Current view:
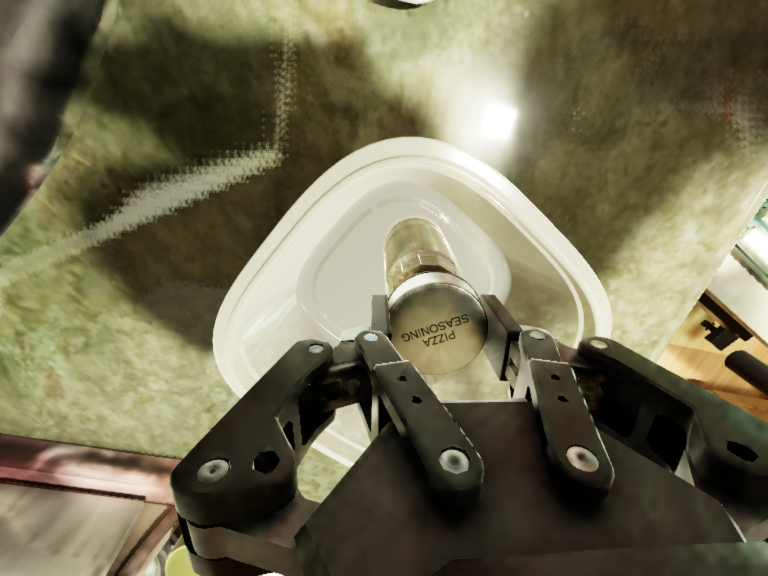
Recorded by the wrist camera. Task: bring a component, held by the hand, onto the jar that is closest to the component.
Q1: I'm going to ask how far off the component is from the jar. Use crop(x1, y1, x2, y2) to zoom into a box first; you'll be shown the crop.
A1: crop(350, 230, 520, 400)
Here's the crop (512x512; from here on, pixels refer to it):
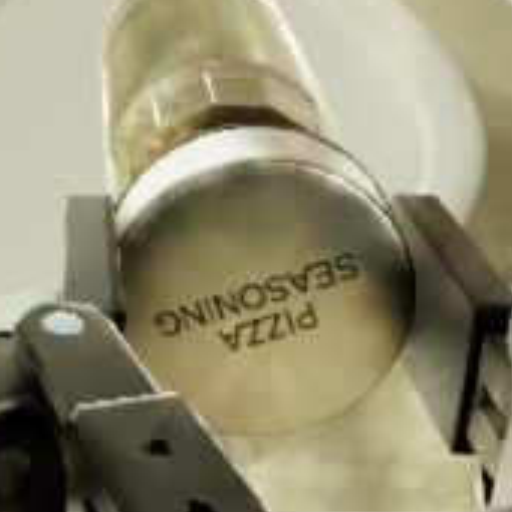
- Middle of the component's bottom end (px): [249, 262]
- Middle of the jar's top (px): [231, 202]
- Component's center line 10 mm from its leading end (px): [256, 291]
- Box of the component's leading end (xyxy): [102, 121, 398, 390]
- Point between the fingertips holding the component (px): [239, 249]
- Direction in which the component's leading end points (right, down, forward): [0.02, -0.34, 0.94]
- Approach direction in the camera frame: [-0.01, -0.43, 0.90]
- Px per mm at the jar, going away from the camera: 5.4
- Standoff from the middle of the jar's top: 15.2 mm
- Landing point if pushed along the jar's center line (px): [236, 215]
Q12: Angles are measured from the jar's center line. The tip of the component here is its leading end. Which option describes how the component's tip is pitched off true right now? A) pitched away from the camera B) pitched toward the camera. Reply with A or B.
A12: A
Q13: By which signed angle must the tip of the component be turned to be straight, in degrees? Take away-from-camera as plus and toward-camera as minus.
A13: -5.8°
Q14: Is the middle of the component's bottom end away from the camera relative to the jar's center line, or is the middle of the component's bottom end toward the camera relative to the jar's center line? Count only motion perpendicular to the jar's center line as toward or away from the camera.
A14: Away
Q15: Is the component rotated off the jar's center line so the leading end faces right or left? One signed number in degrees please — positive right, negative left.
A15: +0.2
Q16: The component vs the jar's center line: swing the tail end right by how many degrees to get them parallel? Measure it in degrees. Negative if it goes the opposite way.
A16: +0.2
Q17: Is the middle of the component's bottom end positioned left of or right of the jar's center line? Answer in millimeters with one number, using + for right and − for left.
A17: +0.4
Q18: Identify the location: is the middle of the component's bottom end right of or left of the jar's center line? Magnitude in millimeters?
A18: 0.4 mm right
